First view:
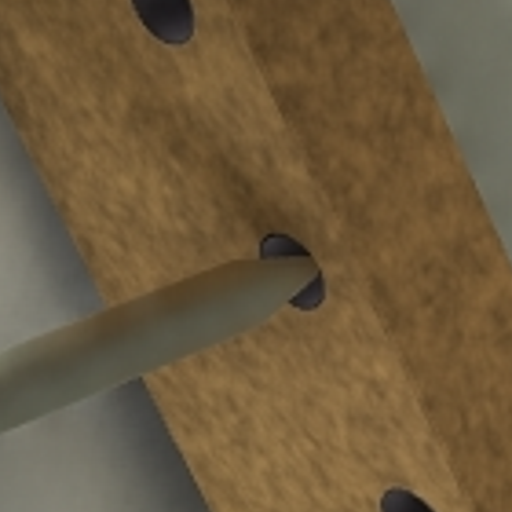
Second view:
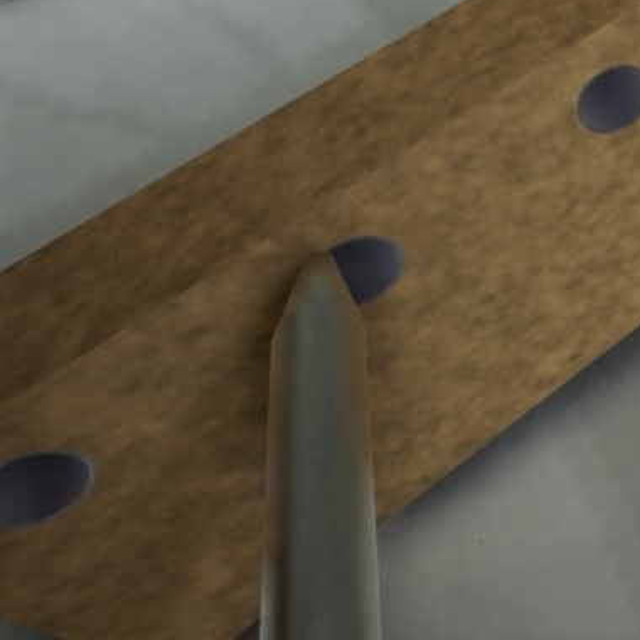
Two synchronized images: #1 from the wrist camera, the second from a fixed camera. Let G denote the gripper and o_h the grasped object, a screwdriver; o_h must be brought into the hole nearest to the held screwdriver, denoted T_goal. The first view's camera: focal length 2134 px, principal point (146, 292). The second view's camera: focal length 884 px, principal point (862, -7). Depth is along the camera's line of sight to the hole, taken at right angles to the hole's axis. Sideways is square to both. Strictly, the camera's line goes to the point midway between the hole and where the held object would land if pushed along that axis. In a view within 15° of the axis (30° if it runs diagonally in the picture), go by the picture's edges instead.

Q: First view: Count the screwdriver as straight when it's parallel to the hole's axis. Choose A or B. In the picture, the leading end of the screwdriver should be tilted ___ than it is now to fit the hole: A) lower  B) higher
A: B
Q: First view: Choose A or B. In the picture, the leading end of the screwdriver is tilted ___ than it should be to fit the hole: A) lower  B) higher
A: A
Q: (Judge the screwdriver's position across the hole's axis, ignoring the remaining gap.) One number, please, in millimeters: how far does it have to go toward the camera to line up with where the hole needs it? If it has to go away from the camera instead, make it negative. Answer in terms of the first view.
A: -4.6 mm
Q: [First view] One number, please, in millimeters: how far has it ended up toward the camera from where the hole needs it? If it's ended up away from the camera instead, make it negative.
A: +4.6 mm
